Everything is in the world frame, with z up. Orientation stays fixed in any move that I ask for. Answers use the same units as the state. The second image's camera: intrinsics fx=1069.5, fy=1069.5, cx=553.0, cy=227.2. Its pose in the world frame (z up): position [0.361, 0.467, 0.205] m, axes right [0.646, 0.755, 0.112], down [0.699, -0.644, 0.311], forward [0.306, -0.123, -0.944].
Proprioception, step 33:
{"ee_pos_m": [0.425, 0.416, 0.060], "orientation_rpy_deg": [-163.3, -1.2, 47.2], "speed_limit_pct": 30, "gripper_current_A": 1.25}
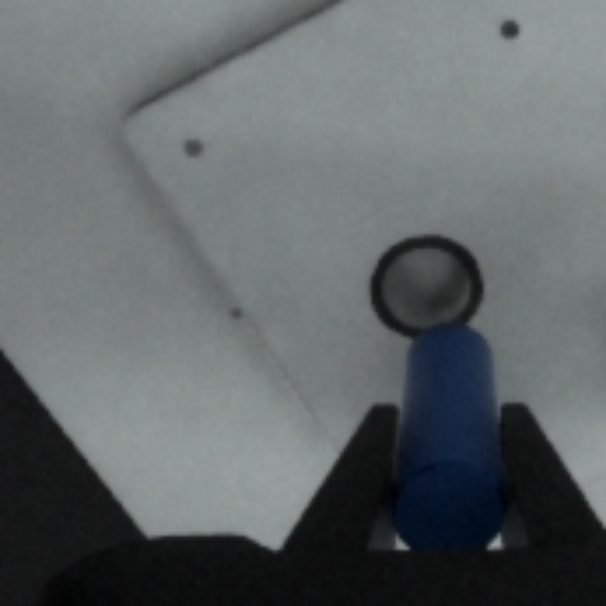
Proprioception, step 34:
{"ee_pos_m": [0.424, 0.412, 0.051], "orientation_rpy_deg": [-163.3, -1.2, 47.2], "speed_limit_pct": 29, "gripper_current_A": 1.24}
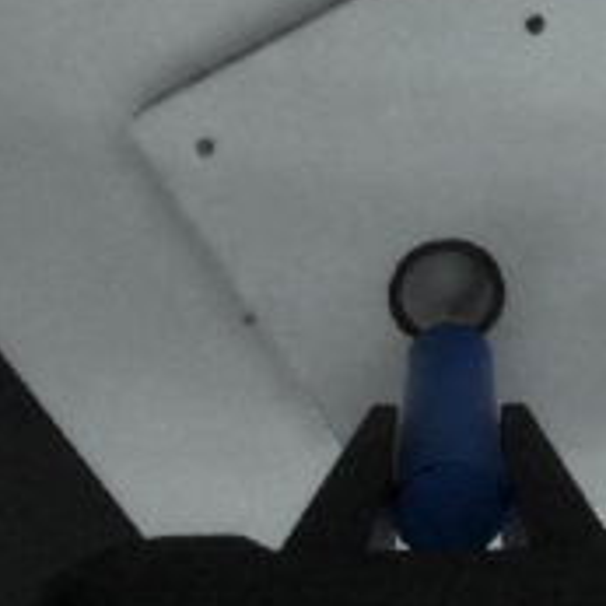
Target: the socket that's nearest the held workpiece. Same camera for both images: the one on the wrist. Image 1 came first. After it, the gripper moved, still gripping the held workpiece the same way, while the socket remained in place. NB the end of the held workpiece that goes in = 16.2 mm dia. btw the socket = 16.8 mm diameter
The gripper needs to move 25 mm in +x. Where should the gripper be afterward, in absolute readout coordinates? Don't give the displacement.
[0.449, 0.412, 0.051]
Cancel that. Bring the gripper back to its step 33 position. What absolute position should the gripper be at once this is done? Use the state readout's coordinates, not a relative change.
[0.425, 0.416, 0.060]
